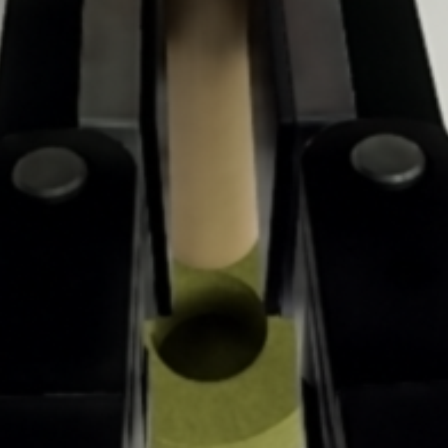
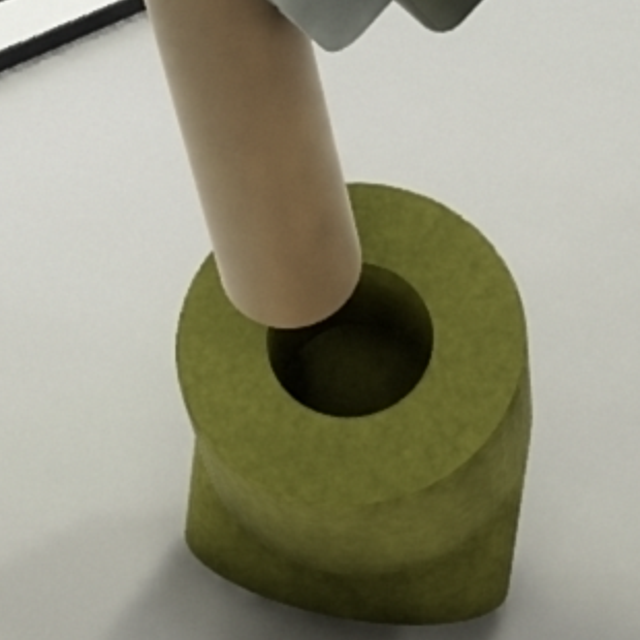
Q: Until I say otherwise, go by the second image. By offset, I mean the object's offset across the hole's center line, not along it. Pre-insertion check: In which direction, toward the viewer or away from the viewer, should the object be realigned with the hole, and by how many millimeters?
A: Away from the viewer, 1.6 mm
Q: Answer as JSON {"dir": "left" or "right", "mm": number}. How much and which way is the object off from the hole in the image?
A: {"dir": "left", "mm": 4.0}
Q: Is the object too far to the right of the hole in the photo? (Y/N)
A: N
